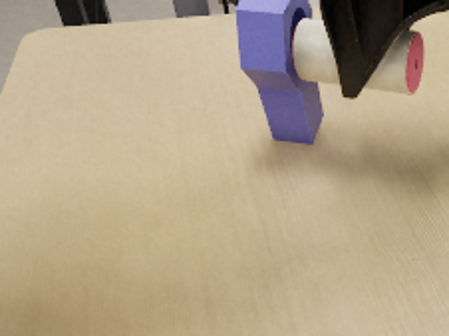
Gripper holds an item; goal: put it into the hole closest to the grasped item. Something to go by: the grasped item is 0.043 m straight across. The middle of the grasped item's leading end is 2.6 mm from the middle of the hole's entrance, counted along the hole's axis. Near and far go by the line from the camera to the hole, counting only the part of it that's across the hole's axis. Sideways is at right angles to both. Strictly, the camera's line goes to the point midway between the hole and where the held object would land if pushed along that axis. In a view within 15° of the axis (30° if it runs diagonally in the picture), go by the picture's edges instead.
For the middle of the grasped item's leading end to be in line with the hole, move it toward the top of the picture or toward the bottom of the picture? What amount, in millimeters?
up, 7 mm

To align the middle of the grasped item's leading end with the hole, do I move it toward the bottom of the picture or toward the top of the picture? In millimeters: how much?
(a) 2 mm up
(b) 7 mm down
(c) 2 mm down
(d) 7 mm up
d

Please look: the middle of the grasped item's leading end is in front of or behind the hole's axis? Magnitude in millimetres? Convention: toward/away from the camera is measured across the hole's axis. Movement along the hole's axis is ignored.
Hard to tell from this view: probably between 13 mm in front and 6 mm behind. I'd look again from closer, or from another side.

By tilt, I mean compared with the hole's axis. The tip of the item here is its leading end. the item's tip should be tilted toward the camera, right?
yes

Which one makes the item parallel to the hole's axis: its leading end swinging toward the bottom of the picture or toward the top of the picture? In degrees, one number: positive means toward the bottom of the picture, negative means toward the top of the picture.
+1.0
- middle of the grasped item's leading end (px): [303, 49]
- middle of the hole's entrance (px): [299, 39]
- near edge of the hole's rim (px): [290, 38]
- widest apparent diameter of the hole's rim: 64 px
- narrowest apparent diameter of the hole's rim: 19 px
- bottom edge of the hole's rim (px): [299, 71]
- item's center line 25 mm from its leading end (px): [330, 53]
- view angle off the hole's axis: 69.4°
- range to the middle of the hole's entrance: 63.7 cm
